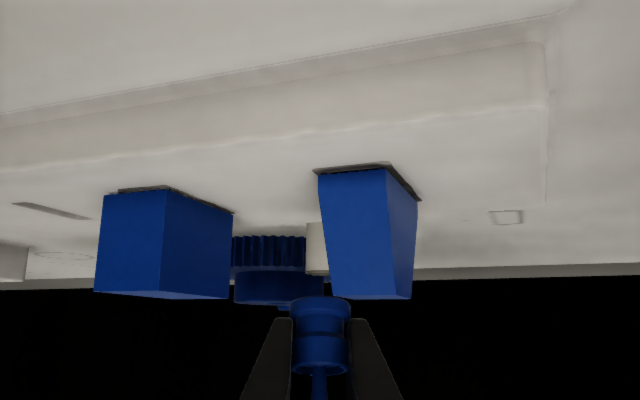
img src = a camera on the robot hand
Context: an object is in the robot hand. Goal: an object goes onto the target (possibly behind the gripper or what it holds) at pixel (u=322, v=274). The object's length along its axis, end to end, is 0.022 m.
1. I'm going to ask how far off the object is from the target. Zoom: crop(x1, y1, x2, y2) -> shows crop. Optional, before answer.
crop(200, 180, 420, 400)
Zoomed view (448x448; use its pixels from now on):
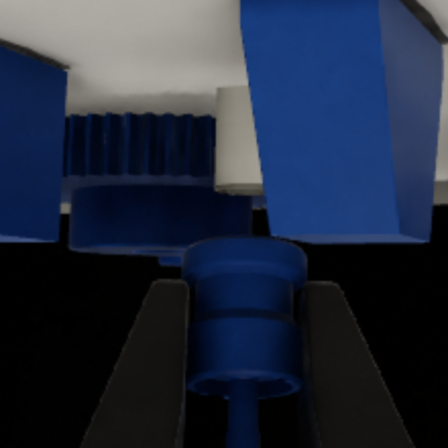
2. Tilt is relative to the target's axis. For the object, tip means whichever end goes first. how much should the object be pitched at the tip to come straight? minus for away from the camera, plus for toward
+15.4°
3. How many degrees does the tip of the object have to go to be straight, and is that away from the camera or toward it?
15.4°, toward the camera
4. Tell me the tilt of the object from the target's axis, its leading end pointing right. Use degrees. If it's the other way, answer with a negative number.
-0.2
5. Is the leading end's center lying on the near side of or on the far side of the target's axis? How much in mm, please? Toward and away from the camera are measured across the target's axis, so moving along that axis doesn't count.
Can't tell exactly from this view: probably between 6.0 mm to the near side and 5.0 mm to the far side. A closer look or another angle would help.
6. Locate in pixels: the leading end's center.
[244, 254]
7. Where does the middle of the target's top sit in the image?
[249, 192]
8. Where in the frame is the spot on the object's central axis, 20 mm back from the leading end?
[242, 433]
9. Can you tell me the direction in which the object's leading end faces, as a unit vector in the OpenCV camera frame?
[0.01, -0.87, 0.48]
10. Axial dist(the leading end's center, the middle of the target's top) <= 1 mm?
no
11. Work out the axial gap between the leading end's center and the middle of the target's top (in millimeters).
7.4 mm
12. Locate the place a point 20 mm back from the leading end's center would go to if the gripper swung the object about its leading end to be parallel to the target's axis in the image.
[242, 435]
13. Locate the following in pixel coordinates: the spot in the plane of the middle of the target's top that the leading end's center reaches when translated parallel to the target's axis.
[245, 190]
